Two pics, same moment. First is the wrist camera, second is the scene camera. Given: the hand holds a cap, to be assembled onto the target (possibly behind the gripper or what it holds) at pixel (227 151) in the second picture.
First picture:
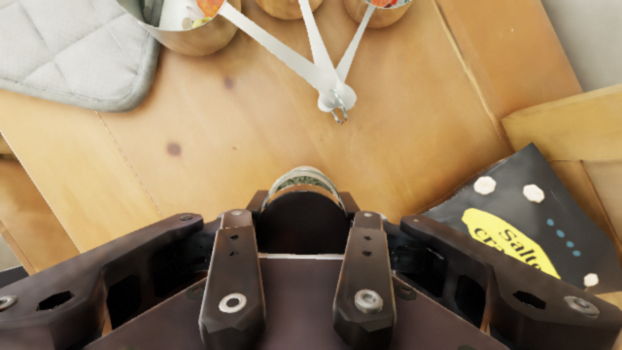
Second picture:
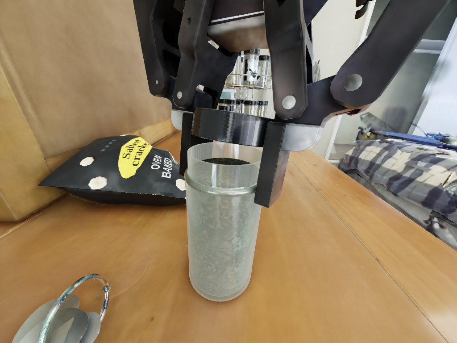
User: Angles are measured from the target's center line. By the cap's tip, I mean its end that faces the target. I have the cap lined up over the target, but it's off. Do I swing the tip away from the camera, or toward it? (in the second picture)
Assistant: Away from the camera.
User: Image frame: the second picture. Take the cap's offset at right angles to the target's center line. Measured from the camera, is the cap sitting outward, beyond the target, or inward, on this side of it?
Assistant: Outward
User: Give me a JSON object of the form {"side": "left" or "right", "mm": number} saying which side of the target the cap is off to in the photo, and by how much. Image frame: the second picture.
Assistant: {"side": "right", "mm": 3.1}
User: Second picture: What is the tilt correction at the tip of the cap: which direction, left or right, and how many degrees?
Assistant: Right, 5°
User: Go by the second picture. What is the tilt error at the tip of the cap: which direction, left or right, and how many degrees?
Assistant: Left, 5°
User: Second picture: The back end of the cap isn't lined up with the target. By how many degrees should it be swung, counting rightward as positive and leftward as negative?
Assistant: -5°
